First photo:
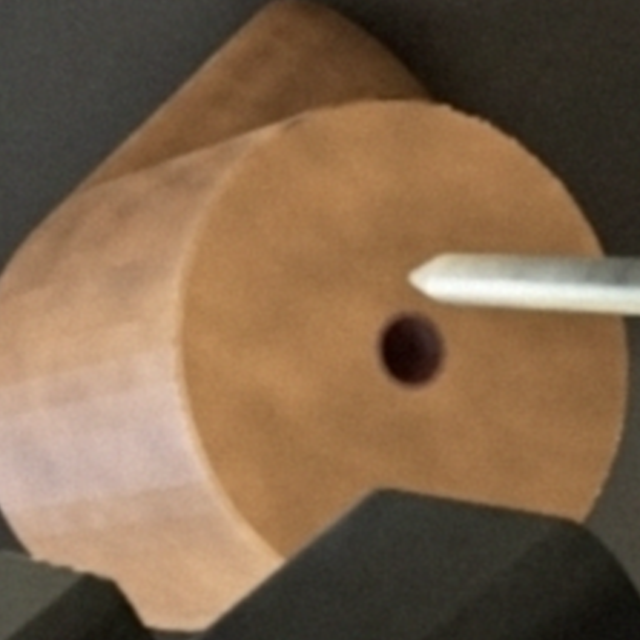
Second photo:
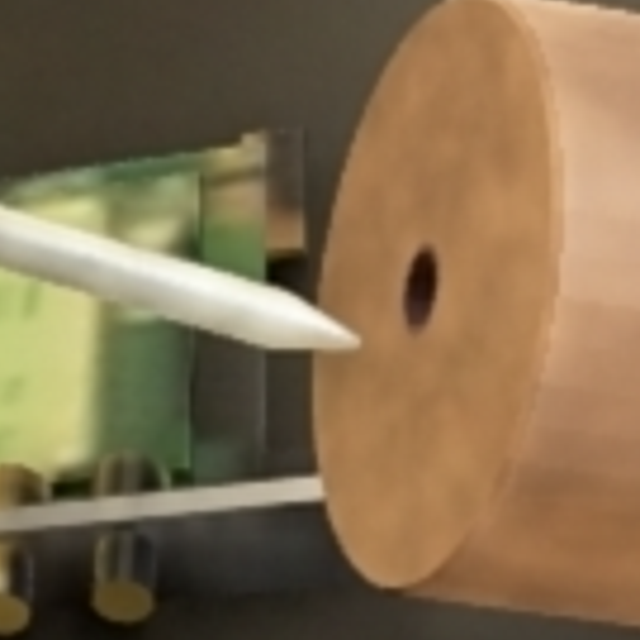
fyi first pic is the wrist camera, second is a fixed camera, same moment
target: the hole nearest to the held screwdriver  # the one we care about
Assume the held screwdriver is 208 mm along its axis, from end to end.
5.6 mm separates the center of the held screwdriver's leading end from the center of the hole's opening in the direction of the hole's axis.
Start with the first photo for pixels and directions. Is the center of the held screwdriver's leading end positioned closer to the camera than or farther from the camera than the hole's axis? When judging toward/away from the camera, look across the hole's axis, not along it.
Closer
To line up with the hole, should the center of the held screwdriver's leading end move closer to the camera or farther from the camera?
Farther
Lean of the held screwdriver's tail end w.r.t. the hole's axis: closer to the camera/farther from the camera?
Closer
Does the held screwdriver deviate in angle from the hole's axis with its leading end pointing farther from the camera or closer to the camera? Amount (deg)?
Farther, 3 degrees
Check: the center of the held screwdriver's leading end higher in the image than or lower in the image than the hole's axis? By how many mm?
Higher, 5.8 mm
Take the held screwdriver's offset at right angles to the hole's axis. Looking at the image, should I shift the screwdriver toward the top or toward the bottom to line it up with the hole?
Shift it toward the bottom of the image.
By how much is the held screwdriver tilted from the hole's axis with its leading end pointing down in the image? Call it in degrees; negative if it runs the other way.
-8
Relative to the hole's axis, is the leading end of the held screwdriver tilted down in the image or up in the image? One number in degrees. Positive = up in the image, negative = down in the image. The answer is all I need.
8
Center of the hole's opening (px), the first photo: x=411, y=350
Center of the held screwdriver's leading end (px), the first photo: x=414, y=277
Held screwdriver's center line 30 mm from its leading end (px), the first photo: x=603, y=286
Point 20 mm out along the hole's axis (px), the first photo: x=534, y=325
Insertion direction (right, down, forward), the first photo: [-0.45, 0.21, 0.87]
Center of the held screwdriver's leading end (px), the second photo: x=357, y=343
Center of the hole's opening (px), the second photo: x=420, y=289
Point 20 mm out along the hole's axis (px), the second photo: x=153, y=249
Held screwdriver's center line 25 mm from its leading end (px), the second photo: x=21, y=242
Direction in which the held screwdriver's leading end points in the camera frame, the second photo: [0.95, 0.28, 0.11]
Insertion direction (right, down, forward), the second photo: [0.98, 0.14, 0.14]
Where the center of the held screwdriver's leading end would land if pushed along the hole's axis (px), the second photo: x=432, y=354
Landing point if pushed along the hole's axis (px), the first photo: x=381, y=285
